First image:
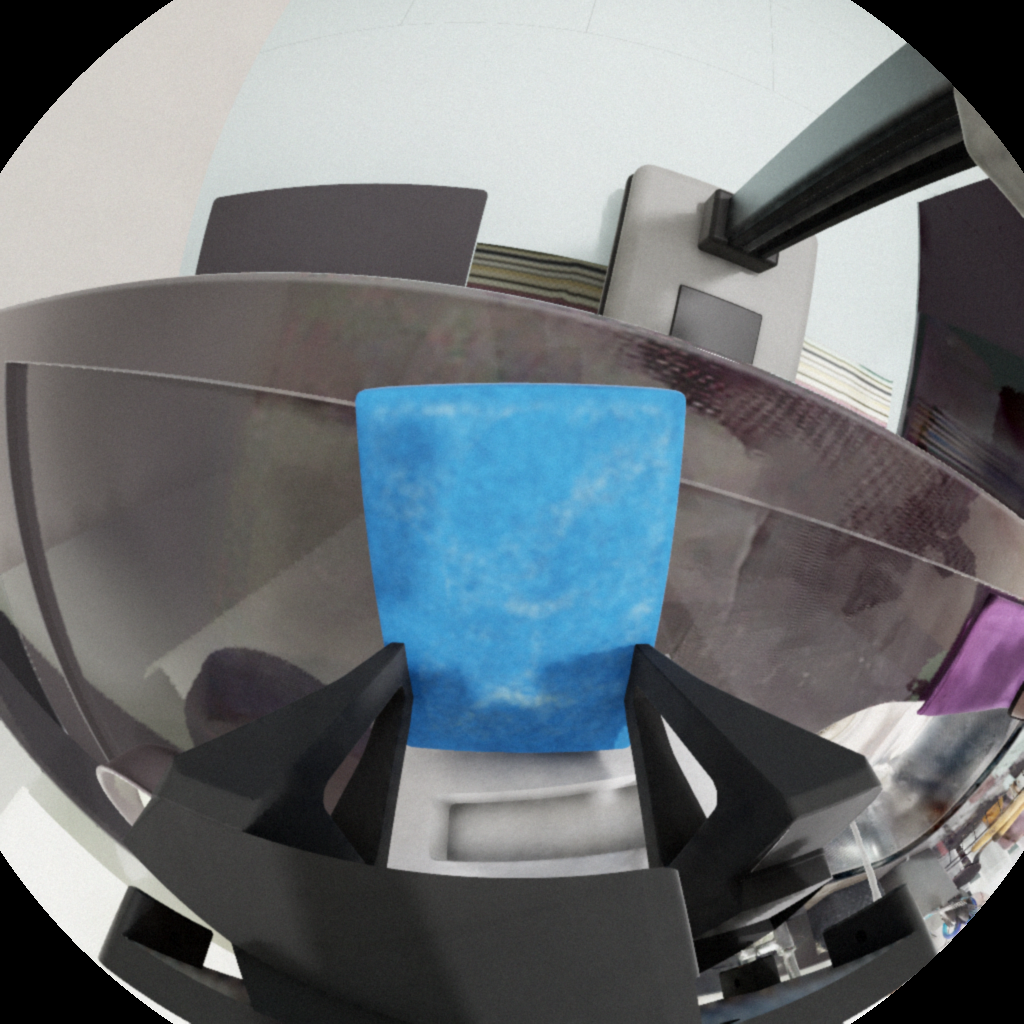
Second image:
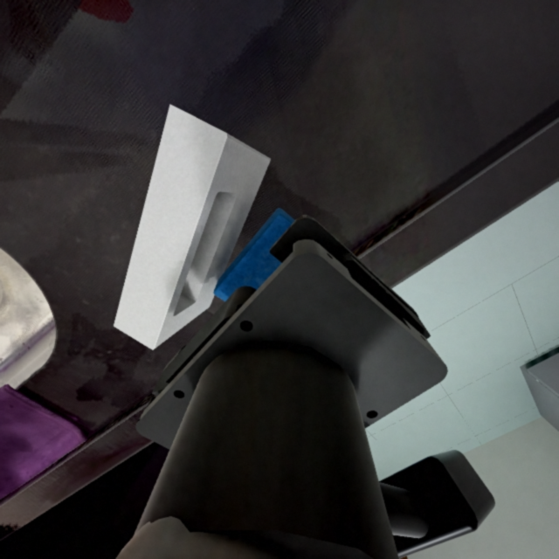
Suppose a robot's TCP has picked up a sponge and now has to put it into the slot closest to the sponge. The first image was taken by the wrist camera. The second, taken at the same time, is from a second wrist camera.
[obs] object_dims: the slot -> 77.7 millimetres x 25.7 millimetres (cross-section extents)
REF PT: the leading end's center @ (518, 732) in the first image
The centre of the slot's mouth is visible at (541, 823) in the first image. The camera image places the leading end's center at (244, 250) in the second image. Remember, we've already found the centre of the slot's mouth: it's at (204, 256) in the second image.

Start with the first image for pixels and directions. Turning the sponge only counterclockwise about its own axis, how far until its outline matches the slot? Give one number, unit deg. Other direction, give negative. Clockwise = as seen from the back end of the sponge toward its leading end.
-1.1

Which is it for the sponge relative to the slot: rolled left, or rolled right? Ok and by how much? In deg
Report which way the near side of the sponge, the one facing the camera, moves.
Right, 1.1 deg

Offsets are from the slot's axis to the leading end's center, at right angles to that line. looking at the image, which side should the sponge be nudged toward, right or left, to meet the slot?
right

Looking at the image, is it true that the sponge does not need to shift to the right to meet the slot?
No

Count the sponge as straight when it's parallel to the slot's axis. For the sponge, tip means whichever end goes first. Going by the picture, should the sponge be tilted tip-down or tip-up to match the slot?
tip-up

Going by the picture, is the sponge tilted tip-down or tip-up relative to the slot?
tip-down

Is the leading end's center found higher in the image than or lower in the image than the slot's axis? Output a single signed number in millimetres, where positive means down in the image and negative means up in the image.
-30

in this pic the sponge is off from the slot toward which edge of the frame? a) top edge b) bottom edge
a

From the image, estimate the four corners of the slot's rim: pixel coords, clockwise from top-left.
(433, 793), (656, 769), (668, 842), (428, 860)

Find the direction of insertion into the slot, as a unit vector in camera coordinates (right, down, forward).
[0.27, 0.76, 0.59]

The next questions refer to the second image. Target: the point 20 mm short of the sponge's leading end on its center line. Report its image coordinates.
(267, 267)

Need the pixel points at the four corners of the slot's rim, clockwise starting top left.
(217, 191), (238, 193), (196, 302), (172, 317)

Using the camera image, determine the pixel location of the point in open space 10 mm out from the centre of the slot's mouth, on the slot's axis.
(219, 264)

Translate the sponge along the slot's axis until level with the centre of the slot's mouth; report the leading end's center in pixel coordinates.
(229, 242)

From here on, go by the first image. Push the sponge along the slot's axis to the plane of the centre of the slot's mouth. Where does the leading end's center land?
(526, 743)

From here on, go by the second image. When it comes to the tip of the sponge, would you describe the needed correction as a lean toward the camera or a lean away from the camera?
Away
